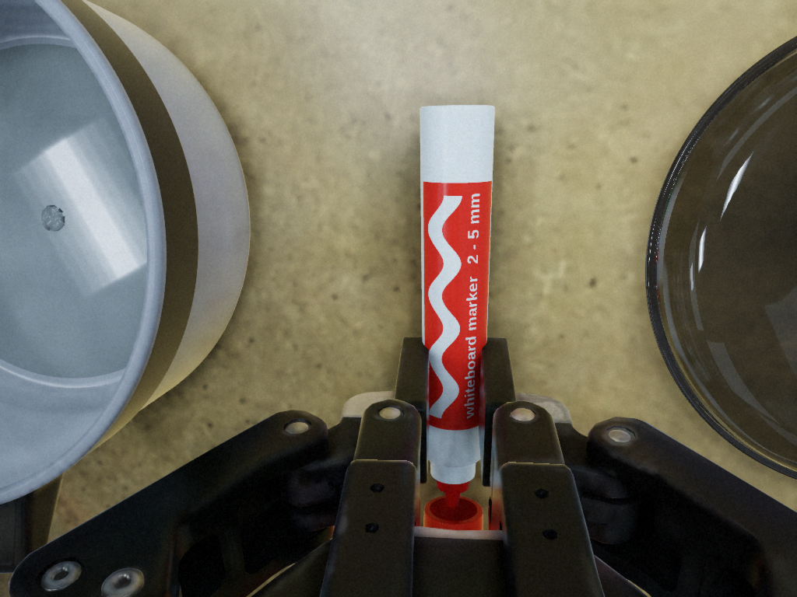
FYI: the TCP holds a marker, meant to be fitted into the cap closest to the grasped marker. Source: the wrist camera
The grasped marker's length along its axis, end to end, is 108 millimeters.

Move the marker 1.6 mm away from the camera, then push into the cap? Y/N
No. That move goes the wrong way. Tilt the marker's rear end 4° away from the camera, pivoting on its leading end. Shift the marker 1.6 mm towards the camera. Then slide it straight in.

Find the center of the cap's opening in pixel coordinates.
[453, 508]

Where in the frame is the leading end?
[452, 504]

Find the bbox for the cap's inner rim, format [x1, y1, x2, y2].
[429, 497, 477, 521]

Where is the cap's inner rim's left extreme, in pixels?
[429, 507]

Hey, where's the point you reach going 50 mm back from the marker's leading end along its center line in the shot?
[454, 335]

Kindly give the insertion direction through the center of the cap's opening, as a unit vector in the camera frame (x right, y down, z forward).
[0.00, 0.98, 0.18]

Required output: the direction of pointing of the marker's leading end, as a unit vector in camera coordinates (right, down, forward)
[0.01, 0.97, 0.25]

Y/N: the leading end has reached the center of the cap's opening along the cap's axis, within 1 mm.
Yes

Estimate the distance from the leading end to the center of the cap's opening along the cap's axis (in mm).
0.5 mm

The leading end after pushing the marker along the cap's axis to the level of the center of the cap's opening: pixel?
[452, 506]

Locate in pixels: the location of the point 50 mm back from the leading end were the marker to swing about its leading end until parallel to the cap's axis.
[455, 331]

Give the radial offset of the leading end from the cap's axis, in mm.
1.7 mm
